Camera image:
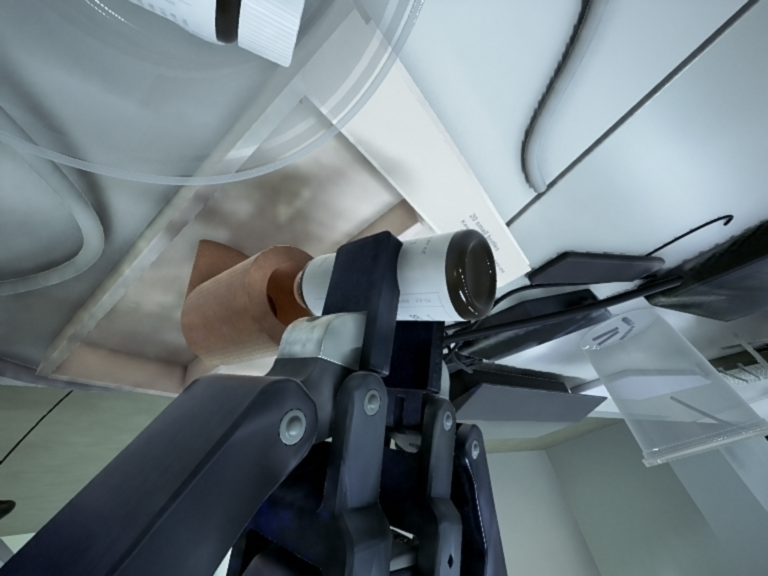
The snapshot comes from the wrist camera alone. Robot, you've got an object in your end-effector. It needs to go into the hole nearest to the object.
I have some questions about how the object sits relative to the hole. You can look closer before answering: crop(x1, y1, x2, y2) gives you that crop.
crop(250, 100, 570, 420)
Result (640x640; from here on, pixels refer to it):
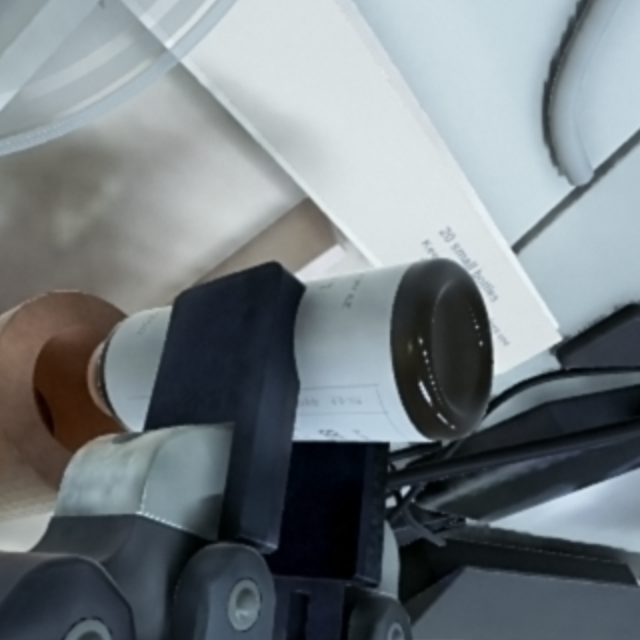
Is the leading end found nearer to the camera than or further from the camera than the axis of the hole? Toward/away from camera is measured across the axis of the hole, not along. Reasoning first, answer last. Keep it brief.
Leading end at [122, 377], hole at [94, 392]
Gap along the axis ≈ 13.1 mm
Pushed straight in, it lands at [80, 392]
Its miss has a component of 12.4 px nearer to the camera
Scale that way ≈ 3.77 px/mm
Offset = 12.4 / 3.77 = 3.3 mm
So: Nearer
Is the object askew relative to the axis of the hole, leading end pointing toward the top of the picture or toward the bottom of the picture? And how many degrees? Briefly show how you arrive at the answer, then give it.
Leading end at [122, 377]
50 mm back along its center line: [333, 359]
If it were straight, that would be at [337, 298]
The difference has a component of 54.8 px toward the bottom of the picture
At about 6.68 px/mm, that's 54.8 / 6.68 = 8.2 mm
Its back end leans asin(8.2 / 50) = 9° that way, so its leading end points toward the top of the picture
So: 9° up
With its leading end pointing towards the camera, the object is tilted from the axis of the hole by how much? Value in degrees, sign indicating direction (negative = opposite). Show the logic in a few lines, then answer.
If it were straight, the object would be seen about 43° from end-on
It's seen about 37° from end-on
Its back end leans 43 - 37 = 6° nearer to the camera, so its leading end points further from the camera
So: -6
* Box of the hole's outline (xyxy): [33, 326, 146, 460]
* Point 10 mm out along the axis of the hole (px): [125, 381]
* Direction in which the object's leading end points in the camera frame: [-0.77, 0.05, 0.64]
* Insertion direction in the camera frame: [-0.79, 0.24, 0.57]
